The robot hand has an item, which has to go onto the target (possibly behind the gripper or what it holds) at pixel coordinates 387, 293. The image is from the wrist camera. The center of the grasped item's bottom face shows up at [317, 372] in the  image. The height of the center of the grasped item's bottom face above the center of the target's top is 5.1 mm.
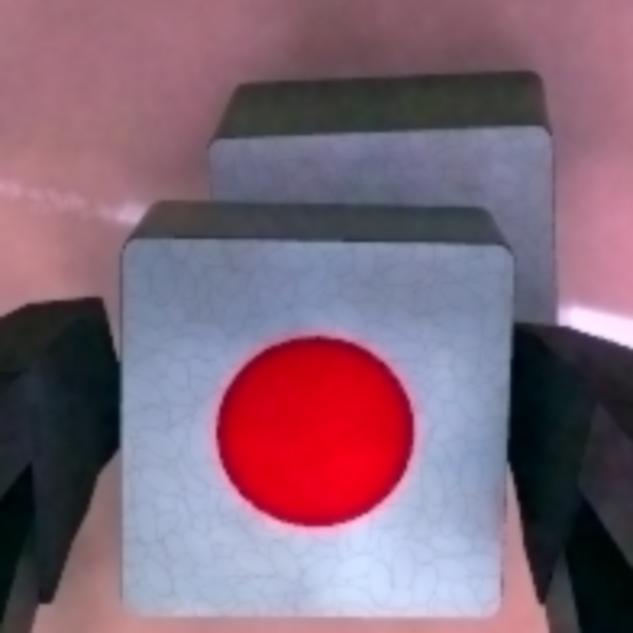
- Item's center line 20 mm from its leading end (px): [315, 429]
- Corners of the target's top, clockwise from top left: [201, 137], [554, 123], [562, 440], [234, 450]
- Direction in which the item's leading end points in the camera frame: [-0.05, -0.15, 0.99]
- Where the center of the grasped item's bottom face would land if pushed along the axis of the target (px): [321, 351]
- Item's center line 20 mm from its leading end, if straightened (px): [300, 467]

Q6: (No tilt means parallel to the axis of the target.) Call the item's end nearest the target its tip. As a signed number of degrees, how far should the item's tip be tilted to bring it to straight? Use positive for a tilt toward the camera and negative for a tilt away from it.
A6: +11.9°

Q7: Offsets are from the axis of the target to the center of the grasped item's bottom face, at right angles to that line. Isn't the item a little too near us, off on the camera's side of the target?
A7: No

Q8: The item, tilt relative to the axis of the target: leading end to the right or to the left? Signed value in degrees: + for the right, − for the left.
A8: -2.8

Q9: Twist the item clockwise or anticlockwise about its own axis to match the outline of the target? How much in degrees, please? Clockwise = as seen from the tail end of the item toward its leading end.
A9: Anticlockwise, 4.8 degrees

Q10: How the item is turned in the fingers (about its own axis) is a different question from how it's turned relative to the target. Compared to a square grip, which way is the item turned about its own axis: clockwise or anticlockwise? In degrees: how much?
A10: Anticlockwise, 0.5 degrees

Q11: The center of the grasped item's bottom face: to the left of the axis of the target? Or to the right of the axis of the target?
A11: Left

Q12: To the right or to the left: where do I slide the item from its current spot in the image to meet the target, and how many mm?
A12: To the right, 6 mm
